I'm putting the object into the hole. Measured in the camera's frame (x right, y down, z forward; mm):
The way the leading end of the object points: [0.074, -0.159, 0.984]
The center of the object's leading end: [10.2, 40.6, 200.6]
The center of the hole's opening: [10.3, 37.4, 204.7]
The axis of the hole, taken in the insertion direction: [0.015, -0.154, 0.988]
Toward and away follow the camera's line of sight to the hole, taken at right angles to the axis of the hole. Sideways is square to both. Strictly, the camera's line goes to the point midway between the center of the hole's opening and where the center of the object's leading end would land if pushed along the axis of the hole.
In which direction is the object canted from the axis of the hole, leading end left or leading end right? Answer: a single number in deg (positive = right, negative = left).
3

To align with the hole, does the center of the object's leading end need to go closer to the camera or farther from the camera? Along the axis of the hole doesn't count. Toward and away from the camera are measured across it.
Closer

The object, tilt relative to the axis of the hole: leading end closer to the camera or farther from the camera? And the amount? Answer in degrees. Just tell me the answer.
0 degrees

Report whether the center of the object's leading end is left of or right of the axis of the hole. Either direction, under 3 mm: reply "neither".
neither
